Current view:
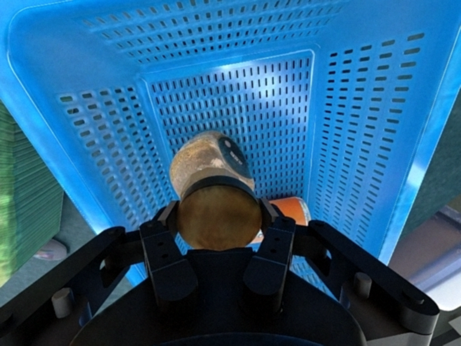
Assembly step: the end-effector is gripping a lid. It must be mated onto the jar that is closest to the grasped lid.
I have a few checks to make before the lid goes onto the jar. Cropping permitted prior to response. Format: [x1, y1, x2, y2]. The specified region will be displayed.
[140, 110, 300, 270]
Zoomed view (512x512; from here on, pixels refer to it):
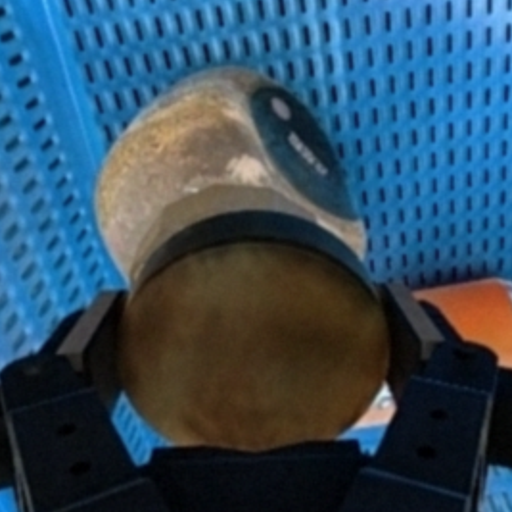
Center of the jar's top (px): (235, 301)
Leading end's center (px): (254, 321)
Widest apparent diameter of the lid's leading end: 248 px
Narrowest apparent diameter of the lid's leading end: 209 px
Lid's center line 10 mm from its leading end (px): (254, 344)
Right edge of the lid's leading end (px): (376, 319)
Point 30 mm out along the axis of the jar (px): (234, 382)
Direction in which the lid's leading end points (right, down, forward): [-0.06, -0.39, 0.92]
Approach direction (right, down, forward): [-0.07, -0.46, 0.88]
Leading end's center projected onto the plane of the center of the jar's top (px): (254, 303)
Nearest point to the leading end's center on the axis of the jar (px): (235, 318)
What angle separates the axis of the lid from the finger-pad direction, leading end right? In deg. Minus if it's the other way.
0
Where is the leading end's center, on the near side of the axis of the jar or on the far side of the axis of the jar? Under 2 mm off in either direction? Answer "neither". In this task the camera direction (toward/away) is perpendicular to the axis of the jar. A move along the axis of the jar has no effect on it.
neither
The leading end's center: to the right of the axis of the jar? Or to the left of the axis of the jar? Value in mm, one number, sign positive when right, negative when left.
5
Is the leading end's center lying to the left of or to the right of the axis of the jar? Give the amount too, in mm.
Right, 5 mm
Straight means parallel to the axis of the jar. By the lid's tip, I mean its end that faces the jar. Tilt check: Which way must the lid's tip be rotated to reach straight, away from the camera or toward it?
The tip must be rotated 5° toward the camera.
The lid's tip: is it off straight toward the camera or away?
Away, by 5°.
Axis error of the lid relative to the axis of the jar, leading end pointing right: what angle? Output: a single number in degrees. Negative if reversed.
1
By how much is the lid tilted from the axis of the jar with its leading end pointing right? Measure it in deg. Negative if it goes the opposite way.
1
